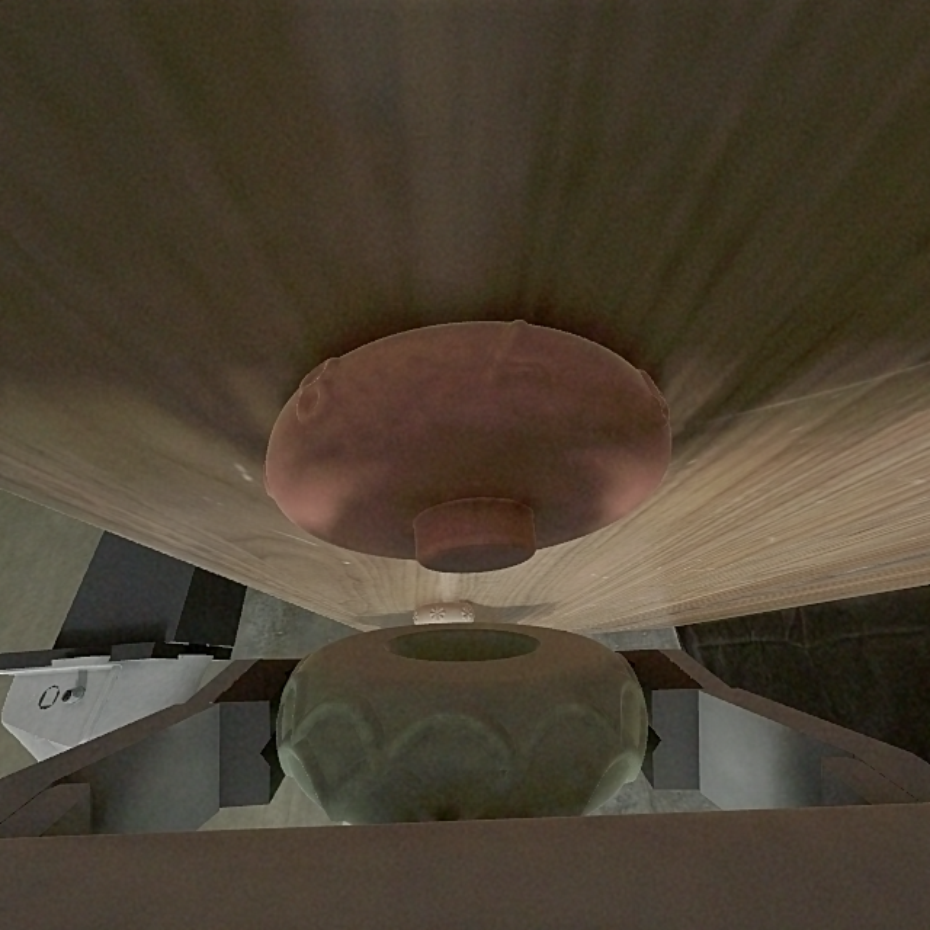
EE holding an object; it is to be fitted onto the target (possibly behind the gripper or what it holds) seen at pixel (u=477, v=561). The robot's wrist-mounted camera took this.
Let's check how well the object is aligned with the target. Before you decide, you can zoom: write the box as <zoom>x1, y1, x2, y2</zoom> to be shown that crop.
<zoom>200, 370, 760, 930</zoom>
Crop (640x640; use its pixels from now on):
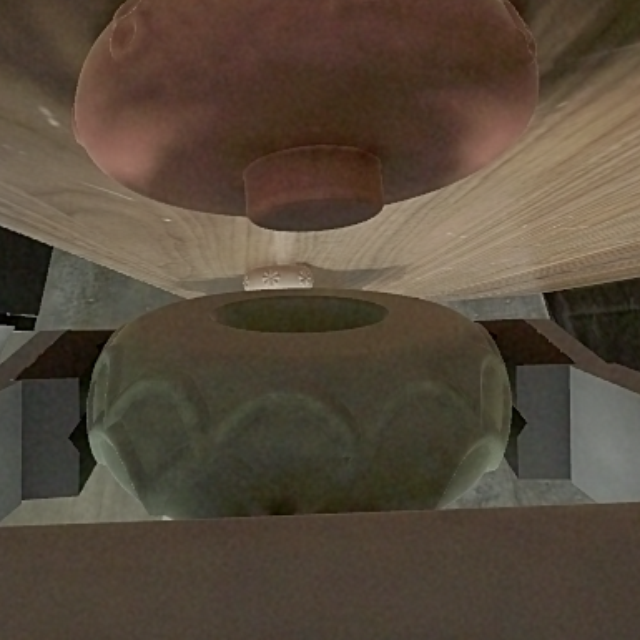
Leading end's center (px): (299, 310)
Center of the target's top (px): (316, 217)
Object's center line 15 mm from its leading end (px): (300, 405)
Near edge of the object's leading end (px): (291, 368)
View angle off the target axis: 76 degrees
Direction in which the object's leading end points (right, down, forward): [-0.01, -0.96, 0.27]
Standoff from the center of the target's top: 15 mm
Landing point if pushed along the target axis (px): (294, 228)
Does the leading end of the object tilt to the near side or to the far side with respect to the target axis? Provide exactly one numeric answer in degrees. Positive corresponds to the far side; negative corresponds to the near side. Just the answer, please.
-13
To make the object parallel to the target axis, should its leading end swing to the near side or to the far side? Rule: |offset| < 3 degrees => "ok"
Far side
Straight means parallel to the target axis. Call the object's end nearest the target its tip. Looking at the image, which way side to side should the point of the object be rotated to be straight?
Left
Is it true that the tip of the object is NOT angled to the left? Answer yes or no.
yes
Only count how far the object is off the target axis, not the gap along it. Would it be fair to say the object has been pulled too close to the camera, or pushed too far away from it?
pushed
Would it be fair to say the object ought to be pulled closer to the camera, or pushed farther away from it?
pulled
